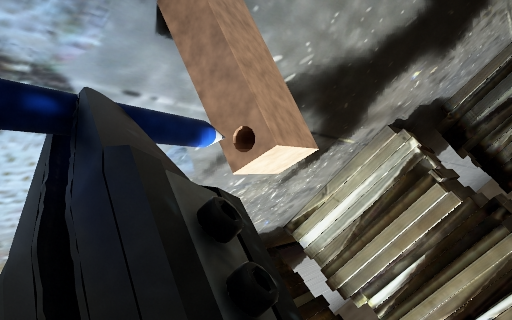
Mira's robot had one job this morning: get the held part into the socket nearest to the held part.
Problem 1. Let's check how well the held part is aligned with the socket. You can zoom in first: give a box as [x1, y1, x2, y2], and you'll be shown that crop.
[140, 40, 290, 190]
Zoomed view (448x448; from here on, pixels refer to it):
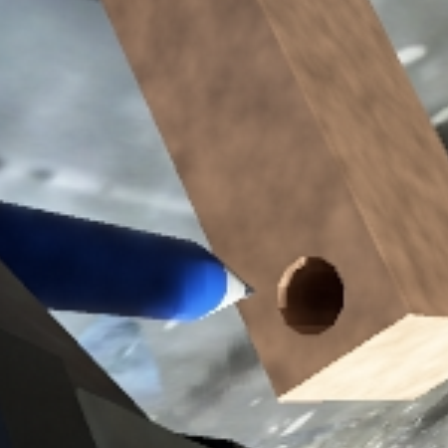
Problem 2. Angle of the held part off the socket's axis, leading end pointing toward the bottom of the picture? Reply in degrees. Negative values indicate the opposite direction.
1
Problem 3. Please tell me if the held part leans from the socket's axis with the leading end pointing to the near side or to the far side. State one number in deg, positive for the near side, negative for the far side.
-10
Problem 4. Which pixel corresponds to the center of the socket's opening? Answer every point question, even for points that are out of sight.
[310, 296]
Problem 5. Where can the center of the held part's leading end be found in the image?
[252, 291]
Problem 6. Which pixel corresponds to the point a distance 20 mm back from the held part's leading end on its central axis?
[156, 277]
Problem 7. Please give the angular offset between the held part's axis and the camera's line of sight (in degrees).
25
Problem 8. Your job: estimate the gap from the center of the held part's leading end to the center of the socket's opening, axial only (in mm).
10.6
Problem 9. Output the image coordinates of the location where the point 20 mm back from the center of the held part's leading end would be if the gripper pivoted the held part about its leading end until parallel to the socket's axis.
[123, 278]
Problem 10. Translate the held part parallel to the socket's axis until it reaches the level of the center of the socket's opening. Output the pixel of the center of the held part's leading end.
[309, 296]
